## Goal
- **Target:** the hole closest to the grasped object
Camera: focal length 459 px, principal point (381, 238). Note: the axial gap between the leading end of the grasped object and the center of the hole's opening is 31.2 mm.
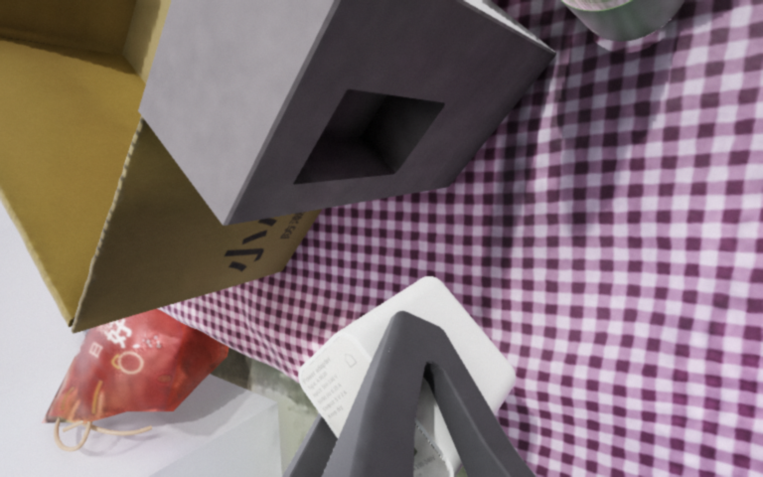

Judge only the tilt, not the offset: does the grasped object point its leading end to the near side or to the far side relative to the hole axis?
Near side
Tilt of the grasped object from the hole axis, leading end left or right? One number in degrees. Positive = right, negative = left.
+2
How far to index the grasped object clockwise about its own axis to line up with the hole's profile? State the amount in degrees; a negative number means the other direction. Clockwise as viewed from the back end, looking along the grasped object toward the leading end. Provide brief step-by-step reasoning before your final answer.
Across its leading end, its midline runs from (346, 337) to (392, 295)
Matched to the hole, that would run from (346, 338) to (392, 294)
So it's rolled about 1° counterclockwise
Answer: +1
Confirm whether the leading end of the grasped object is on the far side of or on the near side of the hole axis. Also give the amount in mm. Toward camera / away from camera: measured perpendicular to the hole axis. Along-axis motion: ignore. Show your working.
Leading end at (368, 317), hole at (376, 140)
Gap along the axis ≈ 31.2 mm
Pushed straight in, it lands at (303, 237)
Its miss has a component of 24.9 px to the far side
Scale that way ≈ 1.54 px/mm
Offset = 24.9 / 1.54 = 16.2 mm
Answer: 16.2 mm to the far side
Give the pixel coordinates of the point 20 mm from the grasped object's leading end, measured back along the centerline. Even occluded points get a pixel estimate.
(414, 376)
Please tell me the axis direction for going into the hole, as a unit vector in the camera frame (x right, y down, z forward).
[-0.63, -0.72, 0.30]
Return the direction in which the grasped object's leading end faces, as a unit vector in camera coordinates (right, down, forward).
[-0.62, -0.76, 0.20]
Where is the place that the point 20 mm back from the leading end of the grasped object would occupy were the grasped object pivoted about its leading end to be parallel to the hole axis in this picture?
(415, 375)
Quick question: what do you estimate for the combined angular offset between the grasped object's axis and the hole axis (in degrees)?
6
